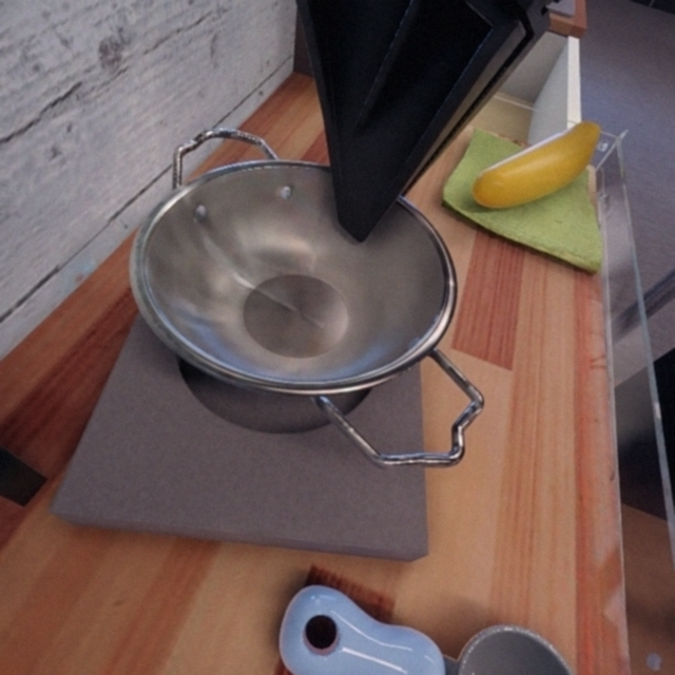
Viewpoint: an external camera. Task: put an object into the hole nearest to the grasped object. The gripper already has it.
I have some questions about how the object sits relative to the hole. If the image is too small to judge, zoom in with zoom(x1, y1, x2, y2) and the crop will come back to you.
zoom(120, 180, 500, 560)
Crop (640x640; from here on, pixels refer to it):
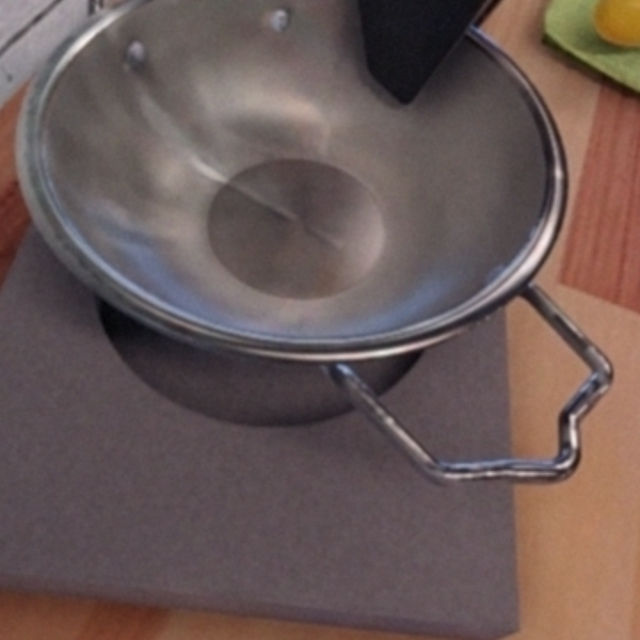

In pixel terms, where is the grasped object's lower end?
[297, 225]

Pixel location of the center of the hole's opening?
[275, 262]

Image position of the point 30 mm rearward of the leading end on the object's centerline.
[308, 122]

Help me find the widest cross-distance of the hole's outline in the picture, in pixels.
351 px

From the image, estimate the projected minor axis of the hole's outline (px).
288 px

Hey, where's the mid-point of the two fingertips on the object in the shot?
[392, 83]

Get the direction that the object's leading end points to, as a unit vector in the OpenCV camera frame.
[-0.15, 0.58, 0.80]

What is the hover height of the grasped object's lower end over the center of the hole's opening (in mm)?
14.7 mm

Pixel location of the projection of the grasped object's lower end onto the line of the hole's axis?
[278, 223]

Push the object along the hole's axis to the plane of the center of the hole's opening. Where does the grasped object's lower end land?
[292, 264]

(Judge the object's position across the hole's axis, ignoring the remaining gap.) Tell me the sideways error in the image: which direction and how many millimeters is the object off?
Right, 3.9 mm
